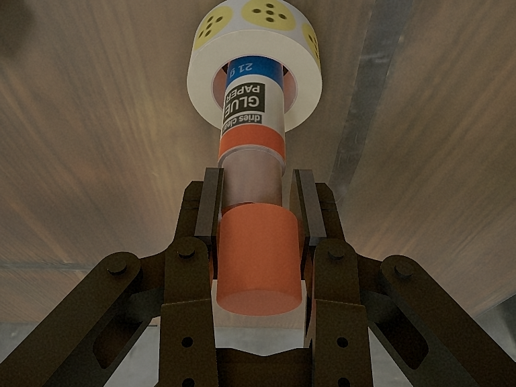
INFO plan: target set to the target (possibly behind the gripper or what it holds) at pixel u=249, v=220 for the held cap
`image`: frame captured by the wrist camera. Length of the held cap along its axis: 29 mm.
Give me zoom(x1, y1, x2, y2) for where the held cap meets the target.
zoom(180, 150, 370, 340)
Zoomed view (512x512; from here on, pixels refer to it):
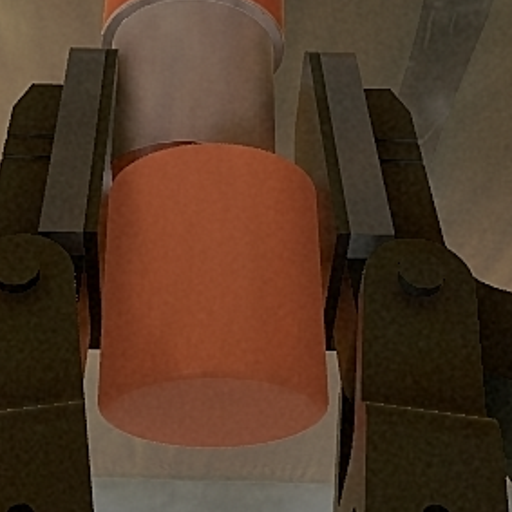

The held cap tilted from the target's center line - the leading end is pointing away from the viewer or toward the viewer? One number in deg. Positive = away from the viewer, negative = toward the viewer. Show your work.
If it were straight, the held cap would be seen about 60° from end-on
It's seen about 60° from end-on
Its rear end leans 60 - 60 = 0°
Final answer: 0

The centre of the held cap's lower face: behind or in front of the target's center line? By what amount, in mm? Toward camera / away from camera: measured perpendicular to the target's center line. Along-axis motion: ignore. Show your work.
Leading end at (212, 199), target at (187, 190)
Gap along the axis ≈ 3.1 mm
Pushed straight on, it lands at (212, 179)
Its miss has a component of 11.6 px toward the viewer
Scale that way ≈ 3.86 px/mm
Offset = 11.6 / 3.86 = 3.0 mm
Final answer: 3.0 mm in front

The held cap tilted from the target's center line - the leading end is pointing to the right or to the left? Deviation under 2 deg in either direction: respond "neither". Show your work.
Leading end at (212, 199)
20 mm back along its center line: (212, 344)
If it were straight, that would be at (209, 344)
The difference has a component of 3.5 px to the right
At about 8.36 px/mm, that's 3.5 / 8.36 = 0.4 mm
Its rear end leans asin(0.4 / 20) = 1° that way, so its leading end points to the left
Final answer: neither

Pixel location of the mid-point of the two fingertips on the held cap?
(211, 128)

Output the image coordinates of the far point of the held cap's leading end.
(210, 247)

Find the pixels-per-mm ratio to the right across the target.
7.4

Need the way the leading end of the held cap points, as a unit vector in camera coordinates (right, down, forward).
[0.00, -0.82, 0.57]
